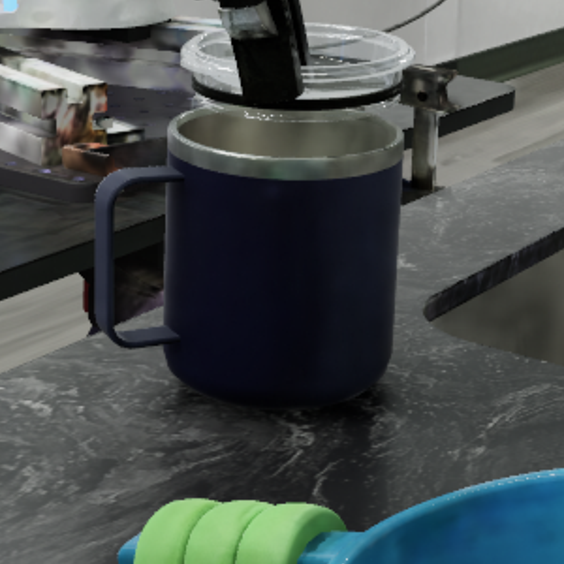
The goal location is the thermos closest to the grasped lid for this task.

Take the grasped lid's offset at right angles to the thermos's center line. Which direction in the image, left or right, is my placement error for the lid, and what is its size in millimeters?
Right, 3.9 mm

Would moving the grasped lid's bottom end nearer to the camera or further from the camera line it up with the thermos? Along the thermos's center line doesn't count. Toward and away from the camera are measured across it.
nearer

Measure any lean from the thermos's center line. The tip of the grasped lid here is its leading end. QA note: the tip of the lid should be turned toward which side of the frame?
Left
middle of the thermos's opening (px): [287, 128]
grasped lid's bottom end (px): [298, 100]
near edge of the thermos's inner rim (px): [285, 157]
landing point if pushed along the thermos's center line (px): [297, 117]
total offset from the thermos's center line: 18.5 mm
